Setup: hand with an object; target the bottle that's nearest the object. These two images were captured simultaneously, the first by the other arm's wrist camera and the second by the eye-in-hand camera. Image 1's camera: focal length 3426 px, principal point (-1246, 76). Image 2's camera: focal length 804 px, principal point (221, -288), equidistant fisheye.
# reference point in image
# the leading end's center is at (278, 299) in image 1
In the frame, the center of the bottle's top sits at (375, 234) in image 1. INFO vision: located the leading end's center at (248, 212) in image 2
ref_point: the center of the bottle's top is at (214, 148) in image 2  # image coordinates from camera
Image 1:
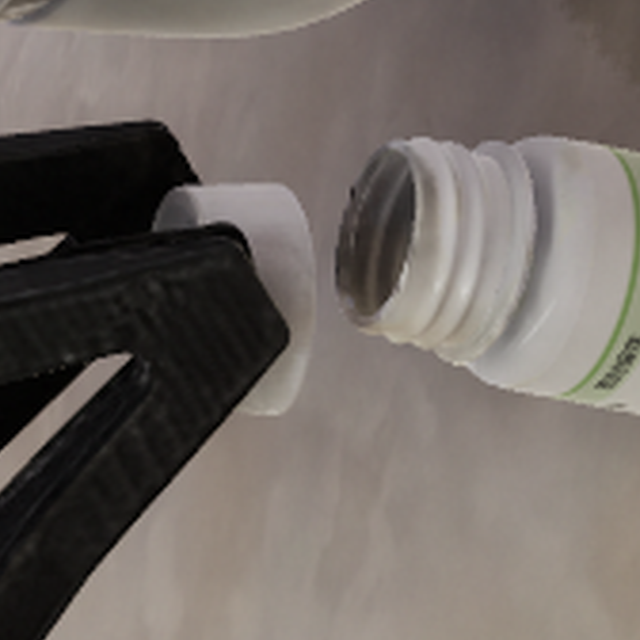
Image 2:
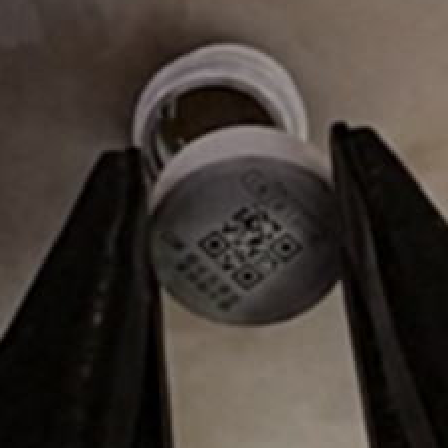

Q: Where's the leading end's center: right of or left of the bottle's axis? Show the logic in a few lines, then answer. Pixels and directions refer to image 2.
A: Leading end at (248, 212), bottle at (214, 148)
Gap along the axis ≈ 9.4 mm
Pushed straight on, it lands at (249, 198)
Its miss has a component of 35.0 px right
Scale that way ≈ 6.83 px/mm
Offset = 35.0 / 6.83 = 5.1 mm
Final answer: Right
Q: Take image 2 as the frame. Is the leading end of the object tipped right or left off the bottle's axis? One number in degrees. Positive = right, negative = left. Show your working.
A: Leading end at (248, 212)
10 mm back along its center line: (249, 242)
If it were straight, that would be at (246, 230)
The difference has a component of 3.1 px right
At about 8.11 px/mm, that's 3.1 / 8.11 = 0.4 mm
Its tail end leans asin(0.4 / 10) = 2° that way, so its leading end points left
Final answer: -2
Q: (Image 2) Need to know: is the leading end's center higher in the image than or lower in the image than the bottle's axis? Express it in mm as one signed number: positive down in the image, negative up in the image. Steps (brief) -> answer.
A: Leading end at (248, 212), bottle at (214, 148)
Gap along the axis ≈ 9.4 mm
Pushed straight on, it lands at (249, 198)
Its miss has a component of 49.7 px down in the image
Scale that way ≈ 6.38 px/mm
Offset = 49.7 / 6.38 = 7.8 mm
Final answer: +7.8
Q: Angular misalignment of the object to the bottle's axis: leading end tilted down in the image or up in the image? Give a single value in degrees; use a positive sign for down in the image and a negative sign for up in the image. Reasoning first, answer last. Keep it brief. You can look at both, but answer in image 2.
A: Leading end at (248, 212)
10 mm back along its center line: (249, 242)
If it were straight, that would be at (246, 230)
The difference has a component of 11.7 px down in the image
At about 7.31 px/mm, that's 11.7 / 7.31 = 1.6 mm
Its tail end leans asin(1.6 / 10) = 9° that way, so its leading end points up in the image
Final answer: -9
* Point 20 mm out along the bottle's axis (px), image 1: (198, 201)
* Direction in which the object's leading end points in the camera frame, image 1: [0.99, 0.03, -0.12]
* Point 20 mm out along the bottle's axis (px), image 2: (204, 173)
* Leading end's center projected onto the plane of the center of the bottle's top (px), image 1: (361, 315)
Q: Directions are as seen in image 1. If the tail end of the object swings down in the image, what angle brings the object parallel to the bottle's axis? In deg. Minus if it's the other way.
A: -9
